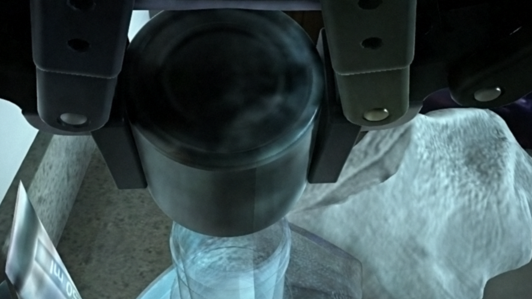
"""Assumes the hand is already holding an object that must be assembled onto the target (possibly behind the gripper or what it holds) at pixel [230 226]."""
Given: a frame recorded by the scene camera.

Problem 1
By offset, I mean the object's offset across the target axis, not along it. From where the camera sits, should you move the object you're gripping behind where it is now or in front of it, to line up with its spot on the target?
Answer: Behind
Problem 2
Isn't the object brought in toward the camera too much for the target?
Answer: Yes
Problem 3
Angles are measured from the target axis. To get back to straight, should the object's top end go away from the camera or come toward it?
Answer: Away
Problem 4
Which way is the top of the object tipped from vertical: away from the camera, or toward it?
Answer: toward
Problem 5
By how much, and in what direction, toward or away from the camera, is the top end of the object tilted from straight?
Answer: 18.1° toward the camera
